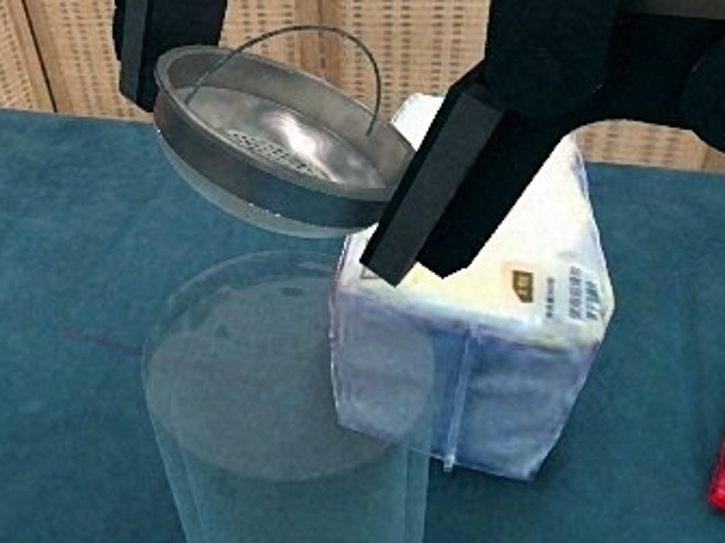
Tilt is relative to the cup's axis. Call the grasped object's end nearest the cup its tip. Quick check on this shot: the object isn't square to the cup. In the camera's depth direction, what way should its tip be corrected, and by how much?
Away from the camera, 4°
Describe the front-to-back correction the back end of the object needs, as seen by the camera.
Leaning toward the camera
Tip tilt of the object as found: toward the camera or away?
As found, the tip is tilted 4° toward the camera.
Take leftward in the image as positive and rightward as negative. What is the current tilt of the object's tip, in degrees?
28°
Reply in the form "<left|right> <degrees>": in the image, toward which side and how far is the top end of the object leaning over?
right 28
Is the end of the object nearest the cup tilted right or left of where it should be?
left
